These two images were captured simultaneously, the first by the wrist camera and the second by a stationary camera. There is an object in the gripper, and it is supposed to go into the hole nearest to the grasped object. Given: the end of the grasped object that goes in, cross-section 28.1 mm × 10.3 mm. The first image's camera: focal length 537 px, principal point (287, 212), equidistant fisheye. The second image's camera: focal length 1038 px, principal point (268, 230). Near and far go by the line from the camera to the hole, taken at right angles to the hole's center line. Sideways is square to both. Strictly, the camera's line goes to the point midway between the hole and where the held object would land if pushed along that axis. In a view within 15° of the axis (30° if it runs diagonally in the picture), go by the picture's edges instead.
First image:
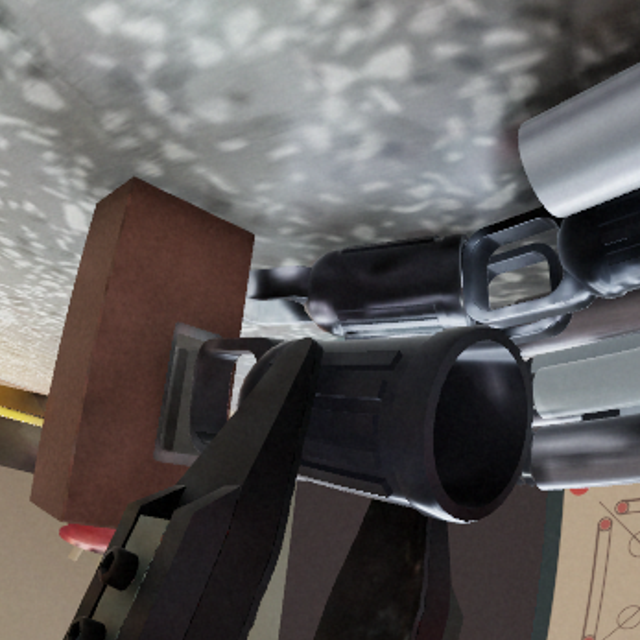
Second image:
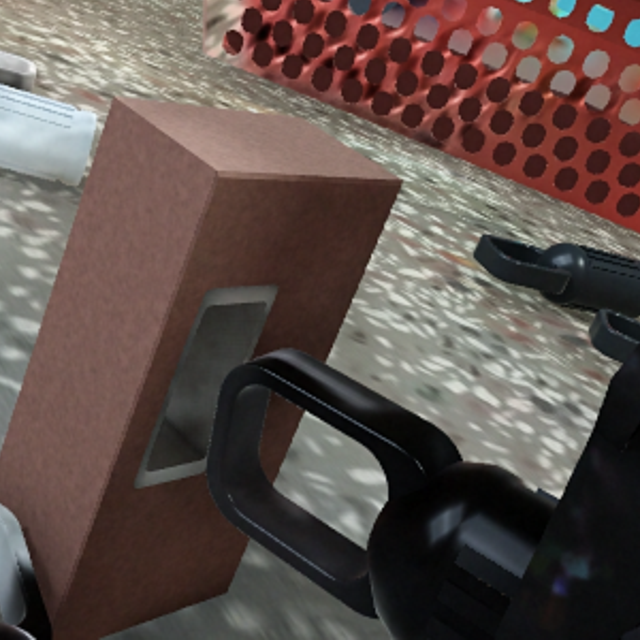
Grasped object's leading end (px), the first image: (207, 394)
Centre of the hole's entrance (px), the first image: (190, 395)
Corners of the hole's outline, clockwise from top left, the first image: (178, 332), (219, 345), (203, 457), (158, 449)
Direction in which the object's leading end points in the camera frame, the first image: [-0.59, 0.20, 0.78]
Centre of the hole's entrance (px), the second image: (205, 387)
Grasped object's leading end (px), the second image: (232, 416)
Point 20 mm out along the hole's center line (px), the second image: (286, 463)
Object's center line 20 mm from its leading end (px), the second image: (332, 480)
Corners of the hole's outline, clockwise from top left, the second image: (205, 305), (268, 301), (205, 459), (142, 473)
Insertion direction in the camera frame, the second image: [-0.64, -0.47, 0.60]
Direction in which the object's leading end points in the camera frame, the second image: [-0.74, -0.36, 0.56]
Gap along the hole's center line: 7.6 mm
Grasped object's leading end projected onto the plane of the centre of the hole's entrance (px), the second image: (203, 389)
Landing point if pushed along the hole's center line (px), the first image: (191, 395)
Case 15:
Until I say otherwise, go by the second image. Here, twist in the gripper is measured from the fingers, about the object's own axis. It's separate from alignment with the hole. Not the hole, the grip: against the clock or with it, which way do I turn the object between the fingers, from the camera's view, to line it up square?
with
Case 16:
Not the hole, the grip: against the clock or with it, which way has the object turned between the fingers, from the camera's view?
against
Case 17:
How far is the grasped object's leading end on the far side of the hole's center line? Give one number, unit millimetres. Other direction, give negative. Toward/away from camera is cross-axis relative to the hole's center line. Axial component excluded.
-0.1
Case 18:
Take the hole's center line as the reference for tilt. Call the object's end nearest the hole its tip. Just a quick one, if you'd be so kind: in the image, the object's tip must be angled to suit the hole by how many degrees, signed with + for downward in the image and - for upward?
-9°
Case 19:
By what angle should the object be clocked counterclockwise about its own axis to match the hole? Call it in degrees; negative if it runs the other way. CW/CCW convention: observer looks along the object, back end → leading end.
-7
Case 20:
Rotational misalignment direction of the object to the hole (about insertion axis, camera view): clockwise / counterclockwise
counterclockwise
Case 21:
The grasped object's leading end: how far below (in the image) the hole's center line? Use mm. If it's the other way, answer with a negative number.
0.5
